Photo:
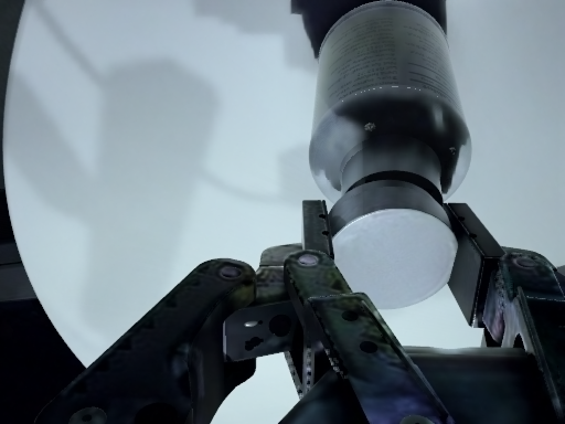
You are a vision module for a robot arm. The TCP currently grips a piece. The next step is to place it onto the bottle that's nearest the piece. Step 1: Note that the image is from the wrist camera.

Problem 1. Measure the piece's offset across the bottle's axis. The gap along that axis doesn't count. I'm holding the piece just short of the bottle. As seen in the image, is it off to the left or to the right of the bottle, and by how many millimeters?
To the left, 3.0 mm

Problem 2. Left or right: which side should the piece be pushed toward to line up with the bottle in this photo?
right

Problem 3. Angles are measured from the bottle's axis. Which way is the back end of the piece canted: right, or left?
It's canted right.

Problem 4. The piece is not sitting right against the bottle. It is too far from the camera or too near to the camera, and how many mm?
Too far from the camera, by 2.7 mm.

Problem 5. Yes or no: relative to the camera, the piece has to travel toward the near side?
Yes

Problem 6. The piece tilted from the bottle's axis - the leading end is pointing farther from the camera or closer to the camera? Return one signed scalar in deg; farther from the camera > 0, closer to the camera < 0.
8

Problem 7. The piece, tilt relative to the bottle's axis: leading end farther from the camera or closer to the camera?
Farther
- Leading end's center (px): [382, 228]
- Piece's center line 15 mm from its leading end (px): [389, 259]
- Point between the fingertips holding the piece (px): [380, 229]
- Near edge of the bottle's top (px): [389, 170]
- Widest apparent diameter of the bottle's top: 103 px
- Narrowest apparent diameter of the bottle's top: 71 px
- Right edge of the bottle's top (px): [443, 205]
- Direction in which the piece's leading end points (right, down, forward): [0.01, -0.59, 0.81]
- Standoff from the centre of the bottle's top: 6.0 mm
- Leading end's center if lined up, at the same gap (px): [392, 222]
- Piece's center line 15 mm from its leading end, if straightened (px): [384, 265]
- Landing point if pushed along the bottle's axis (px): [382, 214]
